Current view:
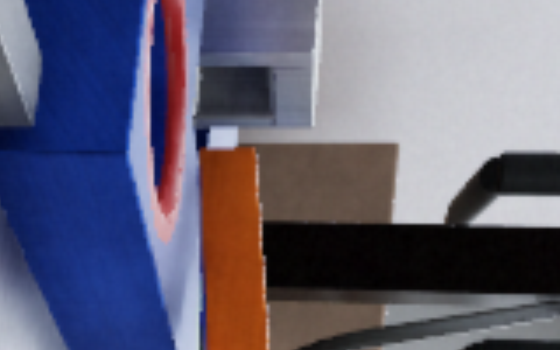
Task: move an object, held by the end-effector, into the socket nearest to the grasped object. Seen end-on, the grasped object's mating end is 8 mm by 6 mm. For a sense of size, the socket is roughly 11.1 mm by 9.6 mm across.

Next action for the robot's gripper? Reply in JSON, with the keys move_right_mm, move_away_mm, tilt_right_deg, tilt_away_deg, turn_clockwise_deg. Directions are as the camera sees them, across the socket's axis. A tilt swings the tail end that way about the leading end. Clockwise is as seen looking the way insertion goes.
{"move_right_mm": -0.3, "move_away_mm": 1.7, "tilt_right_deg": -6, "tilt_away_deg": 9, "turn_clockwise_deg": -8}
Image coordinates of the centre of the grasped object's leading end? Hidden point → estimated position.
(226, 159)
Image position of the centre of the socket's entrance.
(230, 92)
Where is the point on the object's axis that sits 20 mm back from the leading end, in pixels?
(230, 277)
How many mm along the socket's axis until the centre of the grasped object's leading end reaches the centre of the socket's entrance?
11.8 mm
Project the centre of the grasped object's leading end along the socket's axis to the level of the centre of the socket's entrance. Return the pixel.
(233, 84)
